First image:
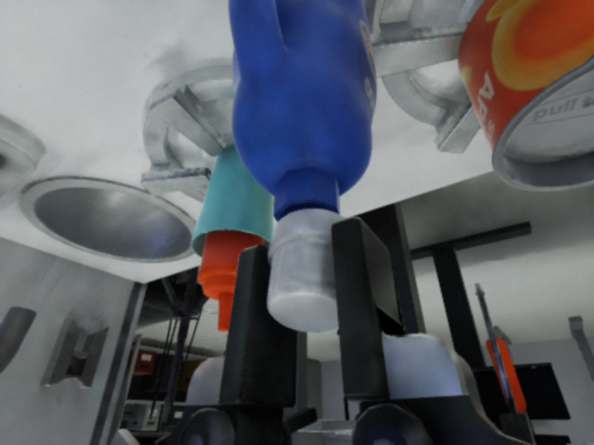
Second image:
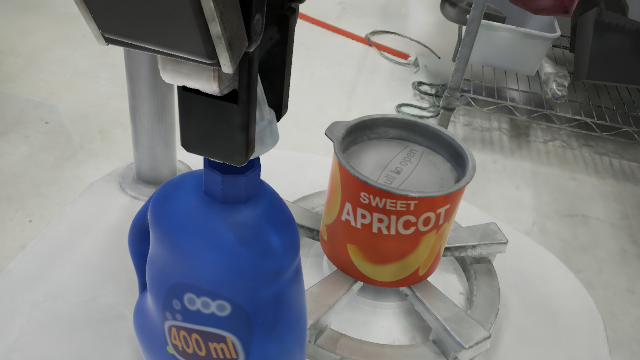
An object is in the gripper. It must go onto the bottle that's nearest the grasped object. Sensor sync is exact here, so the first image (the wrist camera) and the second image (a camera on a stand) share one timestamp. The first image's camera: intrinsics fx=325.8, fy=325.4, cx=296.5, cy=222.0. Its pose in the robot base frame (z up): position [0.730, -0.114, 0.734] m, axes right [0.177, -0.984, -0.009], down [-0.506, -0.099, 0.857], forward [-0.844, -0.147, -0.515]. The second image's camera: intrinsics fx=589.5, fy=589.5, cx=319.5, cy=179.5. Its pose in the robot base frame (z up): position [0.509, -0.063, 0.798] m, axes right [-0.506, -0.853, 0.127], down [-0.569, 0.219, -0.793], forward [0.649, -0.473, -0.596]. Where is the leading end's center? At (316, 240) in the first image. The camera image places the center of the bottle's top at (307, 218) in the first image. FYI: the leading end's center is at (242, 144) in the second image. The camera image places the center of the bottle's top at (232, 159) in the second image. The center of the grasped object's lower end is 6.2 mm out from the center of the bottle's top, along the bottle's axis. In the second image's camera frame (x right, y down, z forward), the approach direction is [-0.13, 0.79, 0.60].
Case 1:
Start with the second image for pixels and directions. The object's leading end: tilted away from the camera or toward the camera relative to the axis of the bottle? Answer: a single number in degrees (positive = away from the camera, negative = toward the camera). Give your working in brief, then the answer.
If it were straight, the object would be seen about 56° from end-on
It's seen about 65° from end-on
Its rear end leans 65 - 56 = 9° away from the camera, so its leading end points toward the camera
Answer: -9
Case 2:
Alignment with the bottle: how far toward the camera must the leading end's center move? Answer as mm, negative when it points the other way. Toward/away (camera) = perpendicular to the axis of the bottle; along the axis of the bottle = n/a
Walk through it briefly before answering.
The second image: leading end at (242, 144), bottle at (232, 159)
The first image: leading end at (316, 240), bottle at (307, 218)
Let g be the gap along the axis, d the offset away from the second image's camera, and s the offset to the right in the second image
s ≈ 2.8 mm
In the second image it looks 5.1 mm out along the axis: 0.81 g + 0.58 d - 0.01 s = 5.1
In the first image it looks 6.1 mm out along the axis: 0.85 g - 0.41 d + 0.32 s = 6.1
Solving: g = 6.2 mm, d = 0.2 mm
Answer: +0.2
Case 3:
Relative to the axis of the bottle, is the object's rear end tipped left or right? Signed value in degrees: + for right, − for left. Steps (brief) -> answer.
Leading end at (242, 144)
10 mm back along its center line: (235, 116)
If it were straight, that would be at (243, 117)
The difference has a component of 8.5 px left
At about 3.24 px/mm, that's 8.5 / 3.24 = 2.6 mm
Its rear end leans asin(2.6 / 10) = 15° that way, so its leading end points right
Answer: -15
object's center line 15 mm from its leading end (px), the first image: (310, 283)
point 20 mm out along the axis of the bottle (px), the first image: (308, 284)
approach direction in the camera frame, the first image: [0.01, -0.86, 0.52]
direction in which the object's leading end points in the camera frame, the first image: [0.14, -0.68, 0.72]
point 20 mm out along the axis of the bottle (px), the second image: (234, 106)
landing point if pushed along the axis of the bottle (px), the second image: (241, 160)
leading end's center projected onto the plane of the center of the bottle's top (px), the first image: (315, 221)
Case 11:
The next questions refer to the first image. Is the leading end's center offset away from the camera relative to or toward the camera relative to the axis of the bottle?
away
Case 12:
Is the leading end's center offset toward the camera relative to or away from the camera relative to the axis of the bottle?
away
